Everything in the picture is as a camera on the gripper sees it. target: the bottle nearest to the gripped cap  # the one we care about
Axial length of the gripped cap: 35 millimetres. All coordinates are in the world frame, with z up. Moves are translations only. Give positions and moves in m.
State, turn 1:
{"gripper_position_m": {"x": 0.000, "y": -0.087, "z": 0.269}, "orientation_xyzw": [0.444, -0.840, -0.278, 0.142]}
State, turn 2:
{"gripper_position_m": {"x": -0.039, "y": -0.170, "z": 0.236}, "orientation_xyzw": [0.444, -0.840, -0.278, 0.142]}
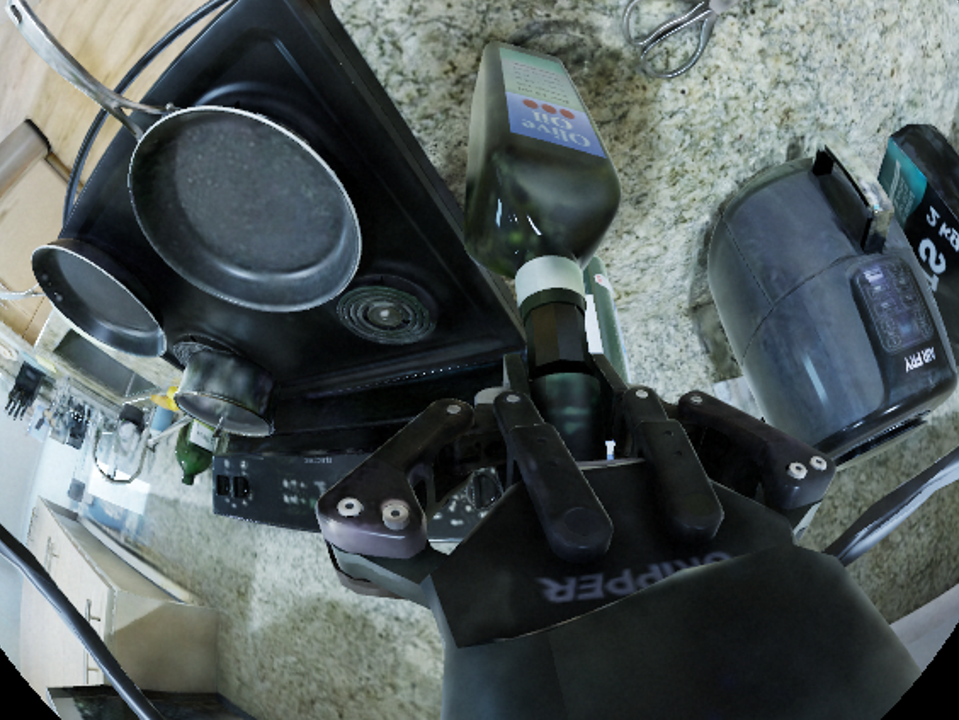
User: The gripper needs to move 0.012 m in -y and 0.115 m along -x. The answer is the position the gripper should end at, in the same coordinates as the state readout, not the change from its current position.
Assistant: {"x": -0.154, "y": -0.182, "z": 0.236}
